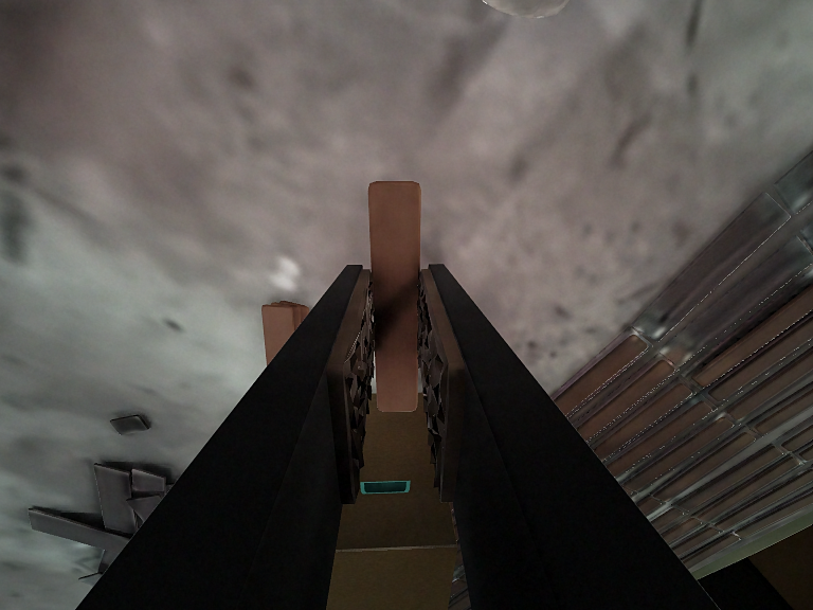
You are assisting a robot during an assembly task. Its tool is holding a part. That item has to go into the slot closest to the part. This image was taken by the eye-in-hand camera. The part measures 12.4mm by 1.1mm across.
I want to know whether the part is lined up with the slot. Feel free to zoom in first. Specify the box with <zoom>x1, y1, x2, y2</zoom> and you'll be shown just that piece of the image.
<zoom>280, 250, 540, 510</zoom>
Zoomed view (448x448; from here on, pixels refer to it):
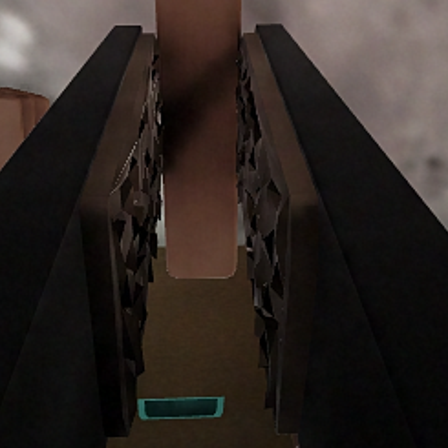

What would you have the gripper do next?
Swing the part's back end 3.9° toward the camera, pivoting on its leading end. Twist it 2.2° counterclockwise, as seen from its back end. Shift the part 3.9 mm left and 1.4 mm toward the camera. Then push it straight in.

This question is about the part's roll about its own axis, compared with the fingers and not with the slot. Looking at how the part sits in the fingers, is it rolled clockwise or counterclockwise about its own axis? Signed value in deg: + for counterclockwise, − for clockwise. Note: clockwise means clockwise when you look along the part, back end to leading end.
-1.4
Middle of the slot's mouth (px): (181, 408)
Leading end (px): (201, 278)
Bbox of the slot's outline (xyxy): [144, 398, 217, 417]
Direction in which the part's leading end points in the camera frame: [0.00, 0.93, 0.37]
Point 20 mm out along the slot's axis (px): (180, 338)
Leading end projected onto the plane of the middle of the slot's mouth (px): (200, 401)
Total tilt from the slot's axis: 4.0°
